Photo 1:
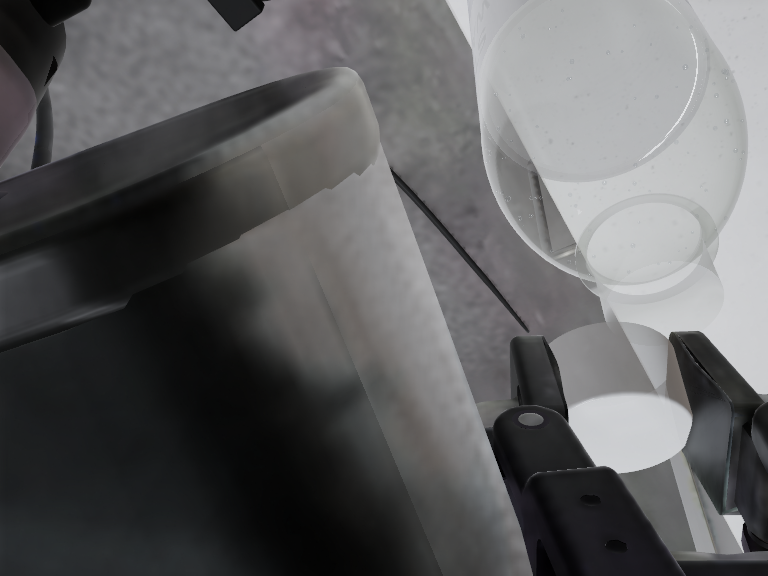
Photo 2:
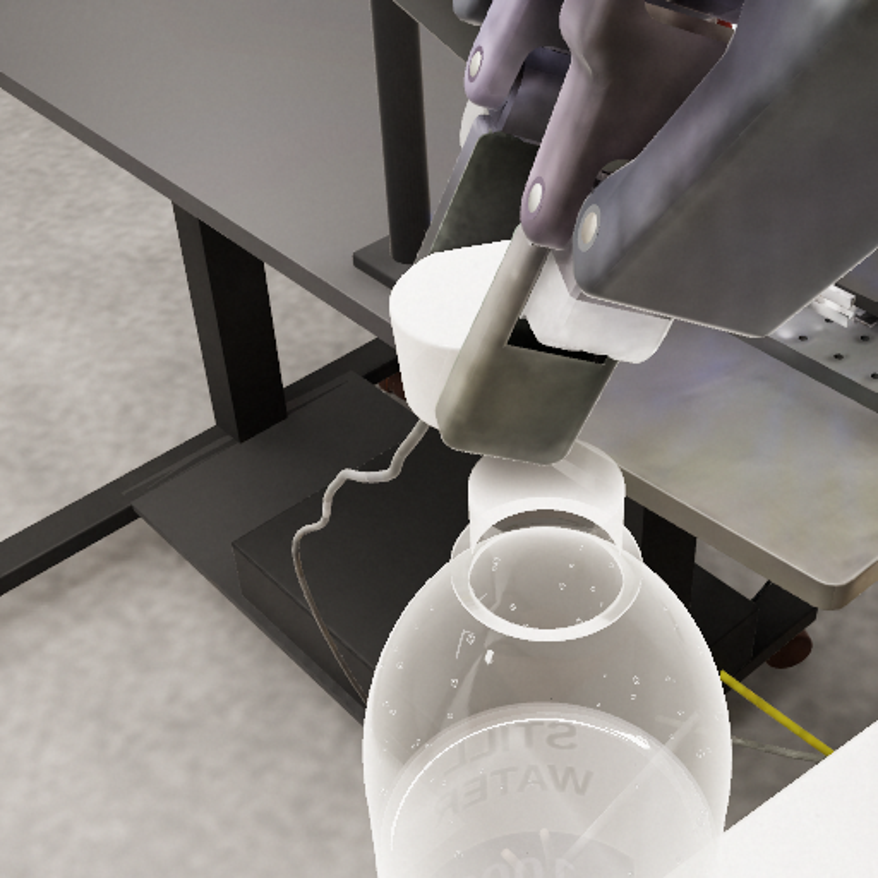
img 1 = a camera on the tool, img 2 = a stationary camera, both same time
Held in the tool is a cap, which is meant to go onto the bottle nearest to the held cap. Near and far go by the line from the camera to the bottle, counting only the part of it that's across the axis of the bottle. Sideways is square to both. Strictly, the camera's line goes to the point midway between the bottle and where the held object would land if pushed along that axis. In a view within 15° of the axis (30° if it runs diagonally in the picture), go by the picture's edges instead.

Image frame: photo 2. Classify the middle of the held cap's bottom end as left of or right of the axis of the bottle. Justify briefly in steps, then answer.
Leading end at [492, 377], bottle at [545, 560]
Gap along the axis ≈ 30.1 mm
Pushed straight on, it lands at [496, 509]
Its miss has a component of 48.5 px left
Scale that way ≈ 5.69 px/mm
Offset = 48.5 / 5.69 = 8.5 mm
So: Left

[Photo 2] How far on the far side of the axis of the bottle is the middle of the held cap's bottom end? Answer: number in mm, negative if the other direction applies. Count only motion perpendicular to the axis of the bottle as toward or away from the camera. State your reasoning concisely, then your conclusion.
Photo 2: leading end at [492, 377], bottle at [545, 560]
Photo 1: leading end at [604, 366], bottle at [646, 255]
Let g be the gap along the axis, d the offset away from photo 2's camera, and s the offset to the right in photo 2
s ≈ -8.5 mm
In photo 2 it looks 30.1 mm out along the axis: 0.7 g + 0.72 d + 0.02 s = 30.1
In photo 1 it looks 20.2 mm out along the axis: 0.67 g - 0.4 d - 0.62 s = 20.2
Solving: g = 30.0 mm, d = 12.9 mm
So: 12.9

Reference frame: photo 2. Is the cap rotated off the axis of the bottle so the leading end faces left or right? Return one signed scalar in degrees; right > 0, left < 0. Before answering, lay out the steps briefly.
Leading end at [492, 377]
10 mm back along its center line: [486, 329]
If it were straight, that would be at [491, 328]
The difference has a component of 4.8 px left
At about 6.22 px/mm, that's 4.8 / 6.22 = 0.8 mm
Its rear end leans asin(0.8 / 10) = 5° that way, so its leading end points right
So: 5
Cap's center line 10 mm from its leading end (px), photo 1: [611, 405]
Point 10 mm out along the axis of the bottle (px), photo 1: [655, 283]
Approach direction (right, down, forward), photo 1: [0.04, -0.67, 0.74]
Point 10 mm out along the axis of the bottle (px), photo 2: [546, 518]
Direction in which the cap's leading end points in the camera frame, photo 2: [0.13, 0.75, 0.65]
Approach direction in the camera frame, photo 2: [0.05, 0.76, 0.65]
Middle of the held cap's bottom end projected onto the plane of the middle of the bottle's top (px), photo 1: [583, 275]

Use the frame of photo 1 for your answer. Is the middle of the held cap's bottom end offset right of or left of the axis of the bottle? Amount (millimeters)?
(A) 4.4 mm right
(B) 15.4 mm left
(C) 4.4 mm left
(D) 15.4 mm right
B

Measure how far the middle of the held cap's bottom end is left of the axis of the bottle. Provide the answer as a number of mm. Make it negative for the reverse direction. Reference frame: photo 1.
15.4

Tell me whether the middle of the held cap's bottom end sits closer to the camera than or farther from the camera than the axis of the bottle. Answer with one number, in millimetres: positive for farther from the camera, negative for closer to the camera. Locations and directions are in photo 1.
1.1

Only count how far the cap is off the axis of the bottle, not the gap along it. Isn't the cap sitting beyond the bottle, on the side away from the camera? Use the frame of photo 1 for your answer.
Yes

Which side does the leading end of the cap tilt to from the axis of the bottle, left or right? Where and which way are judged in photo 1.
Right
